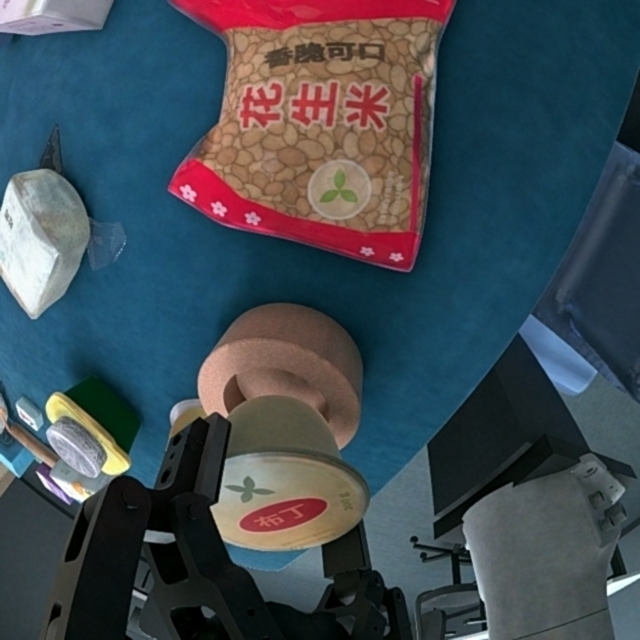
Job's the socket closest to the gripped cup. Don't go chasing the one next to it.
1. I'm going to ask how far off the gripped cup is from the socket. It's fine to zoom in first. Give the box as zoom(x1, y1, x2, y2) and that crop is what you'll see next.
zoom(140, 300, 390, 550)
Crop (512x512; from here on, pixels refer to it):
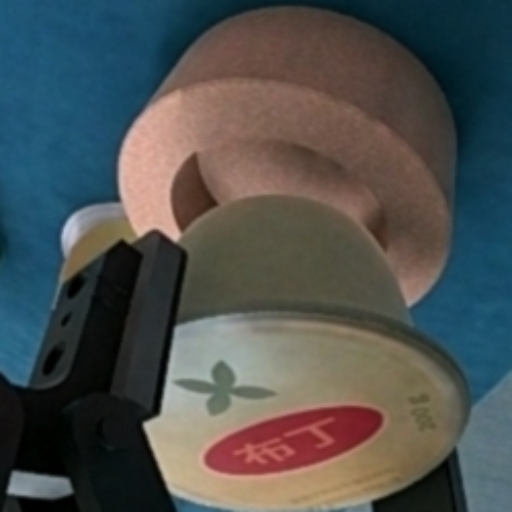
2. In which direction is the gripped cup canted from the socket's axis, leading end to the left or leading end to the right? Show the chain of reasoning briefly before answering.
Leading end at [277, 273]
50 mm back along its center line: [281, 436]
If it were straight, that would be at [222, 442]
The difference has a component of 52.6 px to the right
At about 4.91 px/mm, that's 52.6 / 4.91 = 10.7 mm
Its rear end leans asin(10.7 / 50) = 12° that way, so its leading end points to the left
So: Left
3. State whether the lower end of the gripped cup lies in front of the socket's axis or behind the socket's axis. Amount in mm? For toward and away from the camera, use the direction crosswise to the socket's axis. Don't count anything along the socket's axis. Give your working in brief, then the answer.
Leading end at [277, 273], socket at [276, 227]
Gap along the axis ≈ 19.0 mm
Pushed straight in, it lands at [294, 223]
Its miss has a component of 9.7 px toward the viewer
Scale that way ≈ 2.41 px/mm
Offset = 9.7 / 2.41 = 4.0 mm
So: In front, 4.0 mm
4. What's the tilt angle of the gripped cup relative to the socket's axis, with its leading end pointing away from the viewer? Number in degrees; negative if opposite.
9
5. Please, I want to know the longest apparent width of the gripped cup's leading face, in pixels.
208 px
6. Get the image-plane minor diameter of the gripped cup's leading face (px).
149 px
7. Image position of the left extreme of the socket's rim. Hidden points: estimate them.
[170, 188]
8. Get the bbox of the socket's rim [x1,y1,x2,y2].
[171, 136, 388, 299]
